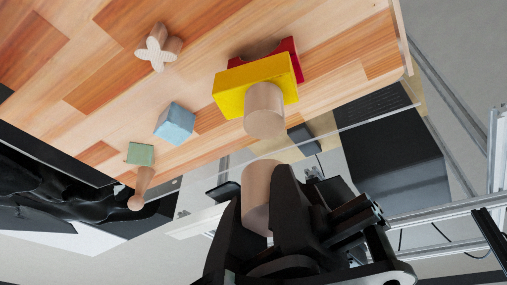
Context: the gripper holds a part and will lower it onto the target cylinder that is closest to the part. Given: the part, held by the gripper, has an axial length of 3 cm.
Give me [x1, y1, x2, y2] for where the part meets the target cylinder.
[170, 50, 350, 230]
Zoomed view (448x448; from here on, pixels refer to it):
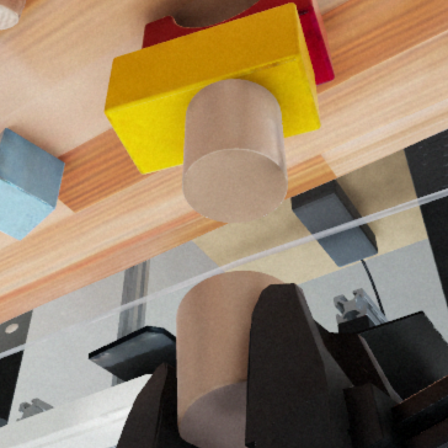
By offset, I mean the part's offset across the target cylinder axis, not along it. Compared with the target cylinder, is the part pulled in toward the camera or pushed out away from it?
Pushed out
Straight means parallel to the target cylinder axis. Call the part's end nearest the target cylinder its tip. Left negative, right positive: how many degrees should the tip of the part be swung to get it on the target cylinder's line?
4°
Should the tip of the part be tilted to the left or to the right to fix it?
The tip should be tilted to the right.
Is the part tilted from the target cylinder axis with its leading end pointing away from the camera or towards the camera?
Away
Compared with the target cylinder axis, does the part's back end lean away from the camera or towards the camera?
Towards
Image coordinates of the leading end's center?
(238, 315)
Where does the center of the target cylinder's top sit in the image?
(235, 188)
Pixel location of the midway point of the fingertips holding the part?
(244, 355)
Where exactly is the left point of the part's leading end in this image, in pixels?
(176, 319)
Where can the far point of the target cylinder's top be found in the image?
(235, 224)
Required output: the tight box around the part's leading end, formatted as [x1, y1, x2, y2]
[176, 268, 299, 356]
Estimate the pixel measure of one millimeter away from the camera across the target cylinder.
2.6
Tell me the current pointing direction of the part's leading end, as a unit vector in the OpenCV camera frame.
[-0.05, -0.62, 0.78]
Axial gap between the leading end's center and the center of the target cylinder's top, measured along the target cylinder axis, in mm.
38.4 mm
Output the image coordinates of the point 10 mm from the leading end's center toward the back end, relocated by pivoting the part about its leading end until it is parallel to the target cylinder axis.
(239, 352)
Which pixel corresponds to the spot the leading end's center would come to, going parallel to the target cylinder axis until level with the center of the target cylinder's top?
(235, 196)
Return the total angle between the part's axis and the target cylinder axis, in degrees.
11
